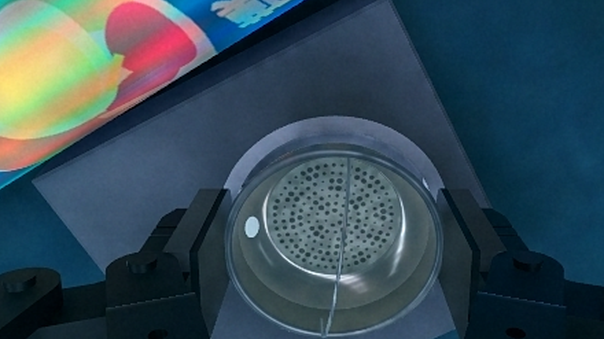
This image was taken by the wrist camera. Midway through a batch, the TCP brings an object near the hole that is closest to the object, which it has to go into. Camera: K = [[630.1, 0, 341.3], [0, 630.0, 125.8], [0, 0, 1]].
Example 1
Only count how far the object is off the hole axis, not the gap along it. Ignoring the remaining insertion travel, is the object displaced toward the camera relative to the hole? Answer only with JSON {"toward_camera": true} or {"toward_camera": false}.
{"toward_camera": true}
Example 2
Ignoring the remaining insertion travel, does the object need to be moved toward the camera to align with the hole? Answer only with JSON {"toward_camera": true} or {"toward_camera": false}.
{"toward_camera": false}
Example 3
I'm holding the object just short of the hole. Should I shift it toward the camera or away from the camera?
I should shift it away from the camera.
